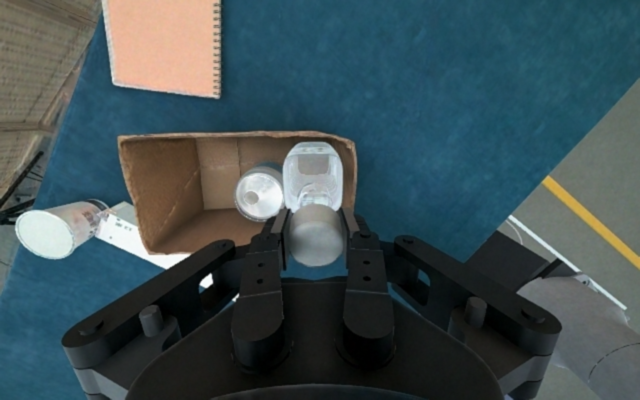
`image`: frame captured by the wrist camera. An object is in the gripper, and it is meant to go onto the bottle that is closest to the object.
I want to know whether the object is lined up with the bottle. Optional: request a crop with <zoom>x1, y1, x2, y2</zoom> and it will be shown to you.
<zoom>260, 160, 360, 260</zoom>
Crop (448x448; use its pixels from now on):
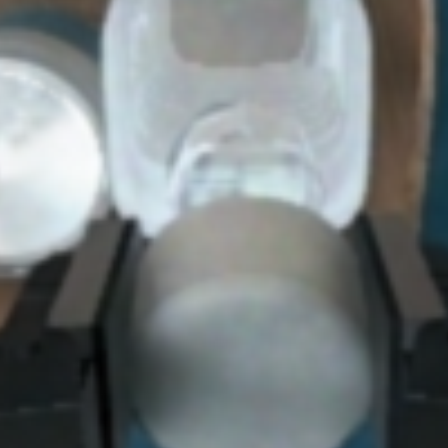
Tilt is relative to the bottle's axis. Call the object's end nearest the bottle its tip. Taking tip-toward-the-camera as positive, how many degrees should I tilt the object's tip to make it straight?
-9 degrees
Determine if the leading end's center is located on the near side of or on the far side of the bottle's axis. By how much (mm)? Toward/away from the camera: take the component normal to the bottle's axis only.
Far side, 2.4 mm
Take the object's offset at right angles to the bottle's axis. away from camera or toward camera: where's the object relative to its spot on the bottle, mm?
away from camera, 2.4 mm
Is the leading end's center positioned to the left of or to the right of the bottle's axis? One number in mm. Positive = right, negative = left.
0.0
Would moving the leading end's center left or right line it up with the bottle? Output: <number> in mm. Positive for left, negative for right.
0.0
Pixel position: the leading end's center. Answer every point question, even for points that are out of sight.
[249, 295]
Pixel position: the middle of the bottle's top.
[247, 203]
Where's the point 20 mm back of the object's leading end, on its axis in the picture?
[249, 385]
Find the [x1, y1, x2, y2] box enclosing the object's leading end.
[133, 194, 364, 387]
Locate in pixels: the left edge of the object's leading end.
[133, 297]
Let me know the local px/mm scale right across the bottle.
6.0
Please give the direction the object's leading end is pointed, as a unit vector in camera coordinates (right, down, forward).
[-0.01, -0.46, 0.89]
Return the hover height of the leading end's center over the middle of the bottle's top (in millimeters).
31.9 mm
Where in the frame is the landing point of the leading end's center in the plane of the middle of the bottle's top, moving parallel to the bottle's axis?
[248, 217]
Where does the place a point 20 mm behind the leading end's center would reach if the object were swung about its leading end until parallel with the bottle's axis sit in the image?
[250, 362]
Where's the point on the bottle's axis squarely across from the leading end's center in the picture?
[249, 280]
